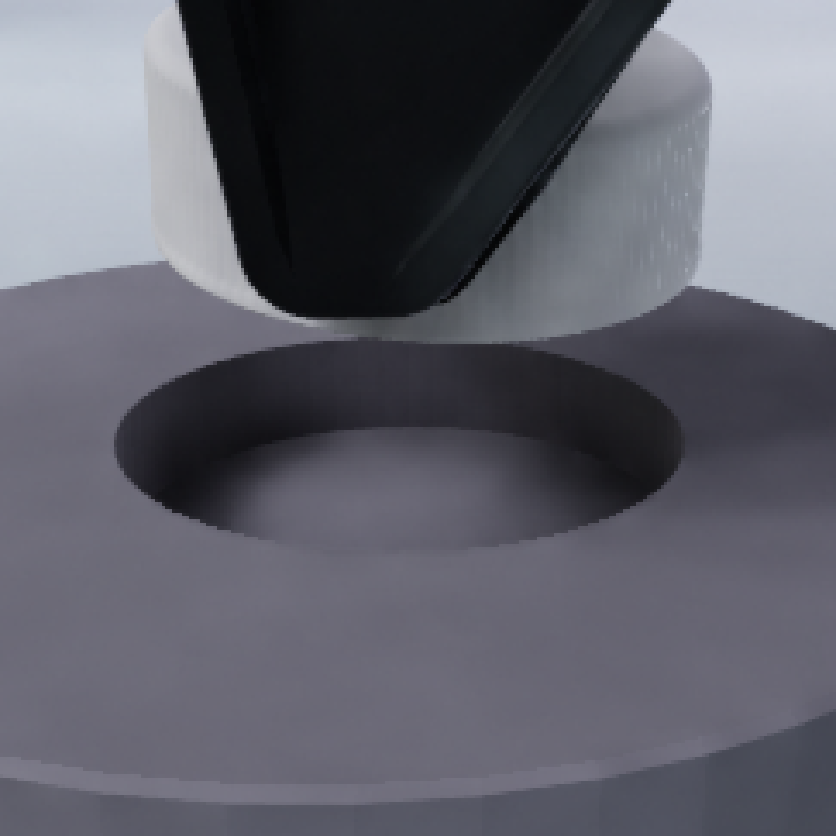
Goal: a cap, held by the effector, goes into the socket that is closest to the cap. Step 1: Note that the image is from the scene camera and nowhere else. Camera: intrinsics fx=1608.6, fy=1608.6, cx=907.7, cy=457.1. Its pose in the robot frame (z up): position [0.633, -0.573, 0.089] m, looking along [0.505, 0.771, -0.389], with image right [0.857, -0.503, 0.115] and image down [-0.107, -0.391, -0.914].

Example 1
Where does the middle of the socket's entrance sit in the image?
(413, 428)

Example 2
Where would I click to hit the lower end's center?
(439, 231)

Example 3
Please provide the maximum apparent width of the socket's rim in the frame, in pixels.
567 px

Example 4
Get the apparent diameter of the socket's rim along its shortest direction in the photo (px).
215 px

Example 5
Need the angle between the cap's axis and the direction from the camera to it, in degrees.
68°

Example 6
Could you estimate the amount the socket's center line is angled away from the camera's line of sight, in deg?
67°

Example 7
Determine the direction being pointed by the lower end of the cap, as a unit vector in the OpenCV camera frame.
[-0.15, 0.87, 0.47]

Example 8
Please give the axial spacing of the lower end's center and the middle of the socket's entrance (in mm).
18 mm

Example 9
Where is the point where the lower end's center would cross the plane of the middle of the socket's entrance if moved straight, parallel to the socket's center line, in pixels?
(439, 431)

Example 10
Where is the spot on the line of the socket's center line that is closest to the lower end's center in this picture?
(412, 228)

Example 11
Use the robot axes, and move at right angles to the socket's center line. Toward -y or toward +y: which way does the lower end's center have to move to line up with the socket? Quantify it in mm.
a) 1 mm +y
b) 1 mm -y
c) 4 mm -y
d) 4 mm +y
a

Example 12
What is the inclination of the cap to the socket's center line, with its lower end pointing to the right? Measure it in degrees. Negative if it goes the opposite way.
-1

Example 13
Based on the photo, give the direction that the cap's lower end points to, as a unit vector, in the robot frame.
[0.01, 0.10, -1.00]

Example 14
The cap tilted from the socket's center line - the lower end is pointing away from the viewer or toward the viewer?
Away

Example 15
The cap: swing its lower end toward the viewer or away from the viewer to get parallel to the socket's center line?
Toward

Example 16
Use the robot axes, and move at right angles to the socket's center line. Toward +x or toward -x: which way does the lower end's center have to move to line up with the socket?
-x

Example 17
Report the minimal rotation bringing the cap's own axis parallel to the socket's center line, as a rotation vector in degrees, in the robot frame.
[-6, 1, 0]

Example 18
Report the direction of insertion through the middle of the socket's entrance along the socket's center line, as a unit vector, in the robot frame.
[0.00, 0.00, -1.00]
